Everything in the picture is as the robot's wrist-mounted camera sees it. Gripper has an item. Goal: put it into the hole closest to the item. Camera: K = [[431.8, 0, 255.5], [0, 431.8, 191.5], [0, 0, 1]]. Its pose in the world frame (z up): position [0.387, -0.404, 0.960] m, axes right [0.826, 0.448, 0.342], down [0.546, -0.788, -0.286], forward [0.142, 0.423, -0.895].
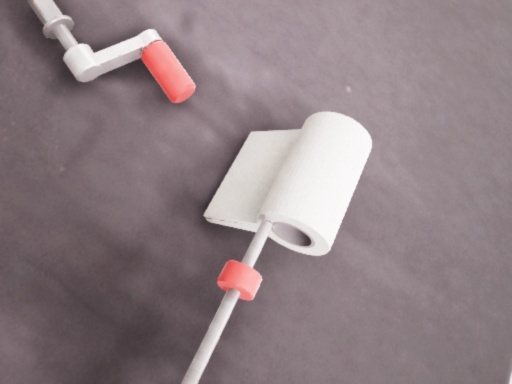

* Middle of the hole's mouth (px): (292, 235)
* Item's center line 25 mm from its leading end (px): (239, 280)
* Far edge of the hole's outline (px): (288, 241)
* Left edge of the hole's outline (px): (273, 226)
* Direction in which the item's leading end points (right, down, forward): [0.41, -0.79, 0.46]
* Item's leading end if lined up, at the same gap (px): (289, 240)
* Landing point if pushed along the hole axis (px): (270, 216)
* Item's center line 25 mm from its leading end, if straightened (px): (238, 281)
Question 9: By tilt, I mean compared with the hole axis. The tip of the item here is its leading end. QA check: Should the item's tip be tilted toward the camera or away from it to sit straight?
The tip should be tilted 3° toward the camera.
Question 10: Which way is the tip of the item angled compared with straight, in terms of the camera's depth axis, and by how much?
Away from the camera, 3°
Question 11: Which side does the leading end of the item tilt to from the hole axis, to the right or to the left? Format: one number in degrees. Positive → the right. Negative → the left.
0
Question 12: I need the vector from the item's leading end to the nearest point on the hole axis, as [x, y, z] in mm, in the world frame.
[12.2, 0.4, -4.8]
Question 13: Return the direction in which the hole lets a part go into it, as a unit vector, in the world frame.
[-0.03, 1.00, 0.00]
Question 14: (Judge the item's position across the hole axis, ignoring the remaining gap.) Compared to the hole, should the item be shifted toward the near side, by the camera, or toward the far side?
Toward the far side, 8 mm.
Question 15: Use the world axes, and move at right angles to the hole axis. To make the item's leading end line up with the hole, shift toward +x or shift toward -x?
+x
